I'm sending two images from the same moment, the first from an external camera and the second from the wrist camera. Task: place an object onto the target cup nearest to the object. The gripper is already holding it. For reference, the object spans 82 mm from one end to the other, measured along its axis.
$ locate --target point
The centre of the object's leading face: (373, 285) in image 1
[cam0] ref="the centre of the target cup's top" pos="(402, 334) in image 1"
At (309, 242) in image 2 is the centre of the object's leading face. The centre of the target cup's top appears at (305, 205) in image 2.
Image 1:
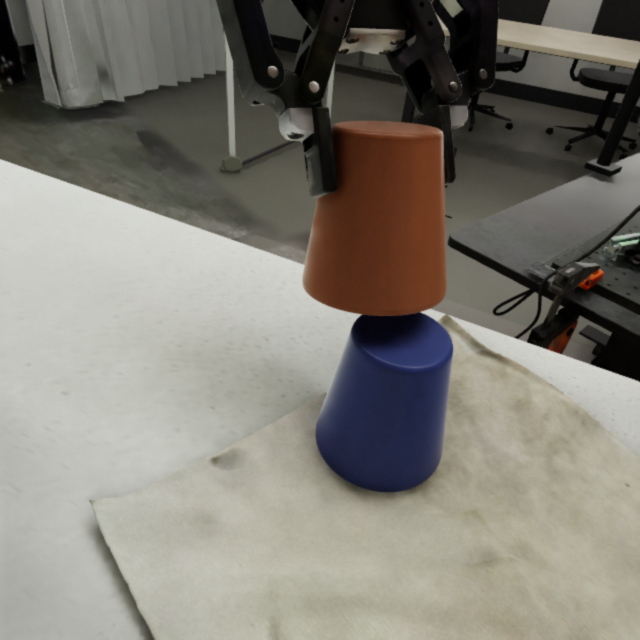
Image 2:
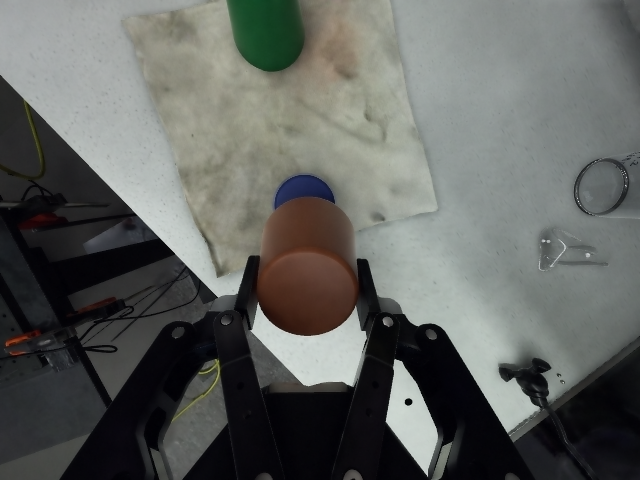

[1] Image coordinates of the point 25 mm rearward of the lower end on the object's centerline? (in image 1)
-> (377, 241)

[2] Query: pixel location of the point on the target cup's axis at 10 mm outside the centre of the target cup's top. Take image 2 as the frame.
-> (305, 205)

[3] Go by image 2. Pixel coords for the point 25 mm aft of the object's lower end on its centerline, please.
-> (308, 254)

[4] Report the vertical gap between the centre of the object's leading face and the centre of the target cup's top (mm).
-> 12

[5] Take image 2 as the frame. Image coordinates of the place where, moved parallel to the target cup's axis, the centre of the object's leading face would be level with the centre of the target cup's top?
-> (308, 240)

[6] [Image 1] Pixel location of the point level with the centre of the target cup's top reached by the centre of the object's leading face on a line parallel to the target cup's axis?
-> (370, 302)

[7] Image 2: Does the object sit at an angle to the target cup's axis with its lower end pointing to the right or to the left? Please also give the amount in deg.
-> 1 degree right

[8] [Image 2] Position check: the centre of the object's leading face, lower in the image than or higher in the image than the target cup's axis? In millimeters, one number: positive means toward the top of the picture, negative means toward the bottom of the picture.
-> -31

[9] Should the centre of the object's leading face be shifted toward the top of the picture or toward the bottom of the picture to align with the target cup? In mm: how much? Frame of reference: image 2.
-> 31 mm up

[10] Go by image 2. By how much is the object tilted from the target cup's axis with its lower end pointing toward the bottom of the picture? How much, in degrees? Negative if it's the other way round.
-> -11
